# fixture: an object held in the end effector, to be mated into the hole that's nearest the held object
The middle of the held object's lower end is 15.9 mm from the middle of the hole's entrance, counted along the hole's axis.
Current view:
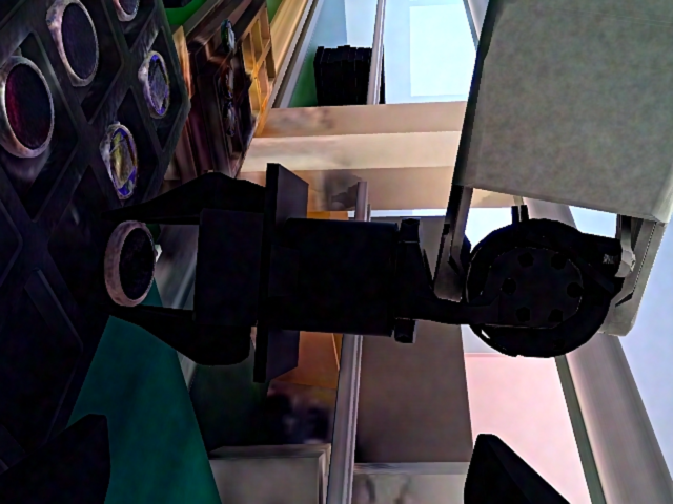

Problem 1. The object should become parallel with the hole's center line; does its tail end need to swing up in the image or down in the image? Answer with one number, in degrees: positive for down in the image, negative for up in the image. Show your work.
Leading end at (123, 263)
10 mm back along its center line: (141, 264)
If it were straight, that would be at (141, 262)
The difference has a component of 1.3 px down in the image
At about 1.89 px/mm, that's 1.3 / 1.89 = 0.7 mm
Its tail end leans asin(0.7 / 10) = 4° that way, so its leading end points up in the image
=> -4
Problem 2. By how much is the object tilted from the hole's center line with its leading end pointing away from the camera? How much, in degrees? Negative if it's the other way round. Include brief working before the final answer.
If it were straight, the object would be seen about 66° from end-on
It's seen about 62° from end-on
Its tail end leans 66 - 62 = 4° towards the camera, so its leading end points away from the camera
=> 4
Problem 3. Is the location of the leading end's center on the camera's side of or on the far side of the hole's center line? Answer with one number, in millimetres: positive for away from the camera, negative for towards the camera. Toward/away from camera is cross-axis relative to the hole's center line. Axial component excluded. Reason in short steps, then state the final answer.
Leading end at (123, 263), hole at (91, 244)
Gap along the axis ≈ 15.9 mm
Pushed straight in, it lands at (94, 263)
Its miss has a component of 2.9 px away from the camera
Scale that way ≈ 0.88 px/mm
Offset = 2.9 / 0.88 = 3.3 mm
=> 3.3
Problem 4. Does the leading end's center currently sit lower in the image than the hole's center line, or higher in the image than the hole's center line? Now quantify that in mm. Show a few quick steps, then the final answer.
Leading end at (123, 263), hole at (91, 244)
Gap along the axis ≈ 15.9 mm
Pushed straight in, it lands at (94, 263)
Its miss has a component of 18.9 px down in the image
Scale that way ≈ 1.88 px/mm
Offset = 18.9 / 1.88 = 10.1 mm
=> 10.1 mm lower
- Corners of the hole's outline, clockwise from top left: (91, 160), (127, 243), (91, 329), (46, 246)
